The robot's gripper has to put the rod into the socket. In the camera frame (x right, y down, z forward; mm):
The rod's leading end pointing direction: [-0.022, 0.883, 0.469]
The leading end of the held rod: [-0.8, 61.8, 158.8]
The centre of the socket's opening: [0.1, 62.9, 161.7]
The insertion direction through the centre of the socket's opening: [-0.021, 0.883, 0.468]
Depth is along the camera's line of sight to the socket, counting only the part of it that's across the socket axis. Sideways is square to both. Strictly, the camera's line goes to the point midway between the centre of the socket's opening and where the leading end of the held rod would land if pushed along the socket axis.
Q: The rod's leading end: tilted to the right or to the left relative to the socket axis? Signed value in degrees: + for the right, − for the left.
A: -0.1
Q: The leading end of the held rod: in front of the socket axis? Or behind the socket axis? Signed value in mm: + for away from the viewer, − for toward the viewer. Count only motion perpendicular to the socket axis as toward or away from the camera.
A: -2.1
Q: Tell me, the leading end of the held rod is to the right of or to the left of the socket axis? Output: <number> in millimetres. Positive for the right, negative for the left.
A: -0.9
